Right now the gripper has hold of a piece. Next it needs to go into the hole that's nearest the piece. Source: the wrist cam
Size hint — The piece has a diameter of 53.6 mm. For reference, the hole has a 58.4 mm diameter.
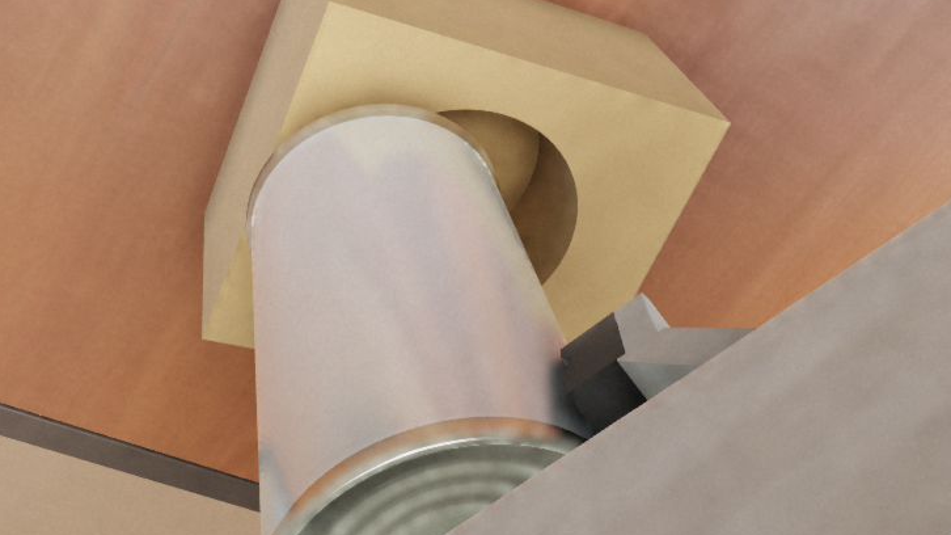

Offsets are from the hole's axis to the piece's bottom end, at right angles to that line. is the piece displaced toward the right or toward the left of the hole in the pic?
toward the left

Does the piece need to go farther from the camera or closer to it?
Farther from the camera, by 13.0 mm.
